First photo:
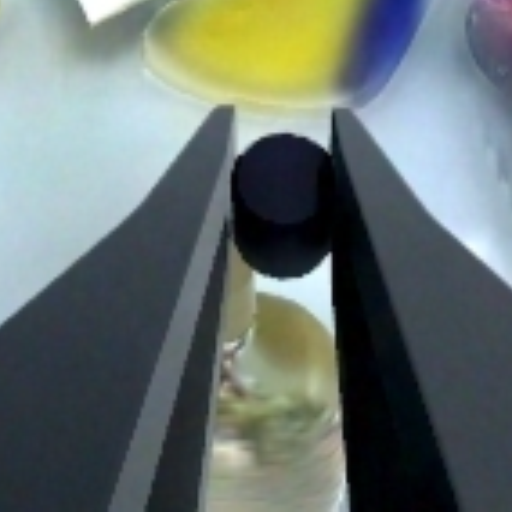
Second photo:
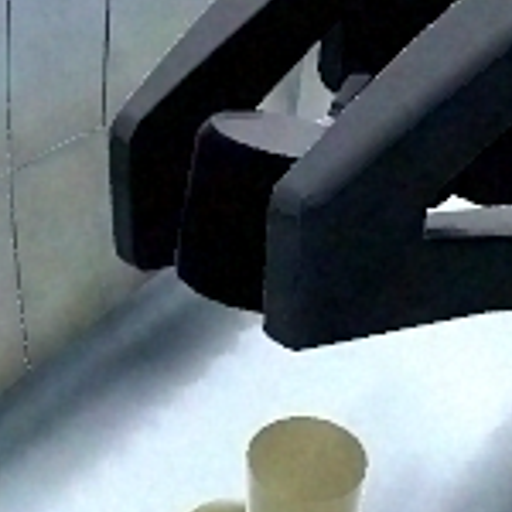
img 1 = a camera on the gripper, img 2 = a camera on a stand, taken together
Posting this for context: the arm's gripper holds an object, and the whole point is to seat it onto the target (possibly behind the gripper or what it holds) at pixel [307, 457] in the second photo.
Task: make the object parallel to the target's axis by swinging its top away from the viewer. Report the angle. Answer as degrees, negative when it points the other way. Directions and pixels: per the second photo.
-8.8
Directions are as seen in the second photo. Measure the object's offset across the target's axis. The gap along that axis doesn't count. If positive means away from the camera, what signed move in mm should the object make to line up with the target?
-9 mm
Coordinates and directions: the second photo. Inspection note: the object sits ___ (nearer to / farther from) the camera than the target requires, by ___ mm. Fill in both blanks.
Farther from, 9 mm
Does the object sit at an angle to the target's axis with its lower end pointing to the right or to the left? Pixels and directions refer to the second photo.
left
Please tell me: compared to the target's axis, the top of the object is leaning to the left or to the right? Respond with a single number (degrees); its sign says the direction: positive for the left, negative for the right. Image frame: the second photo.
-6.0
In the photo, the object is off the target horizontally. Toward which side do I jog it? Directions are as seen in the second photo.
The right side
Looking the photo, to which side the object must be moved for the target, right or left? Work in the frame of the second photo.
Right
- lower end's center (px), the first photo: x=283, y=228
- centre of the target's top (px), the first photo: x=219, y=263
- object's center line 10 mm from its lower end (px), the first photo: x=284, y=191
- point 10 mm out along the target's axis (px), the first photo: x=218, y=220
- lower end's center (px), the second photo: x=253, y=279
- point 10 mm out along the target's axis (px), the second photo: x=315, y=374
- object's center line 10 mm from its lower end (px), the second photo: x=275, y=176
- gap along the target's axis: 13 mm
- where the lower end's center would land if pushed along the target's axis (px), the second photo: x=247, y=391
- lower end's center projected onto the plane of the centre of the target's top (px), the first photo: x=282, y=286
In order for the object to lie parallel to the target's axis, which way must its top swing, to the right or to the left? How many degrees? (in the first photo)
right, 0.6°
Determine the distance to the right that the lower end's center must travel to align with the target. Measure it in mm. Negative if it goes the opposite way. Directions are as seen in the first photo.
-10
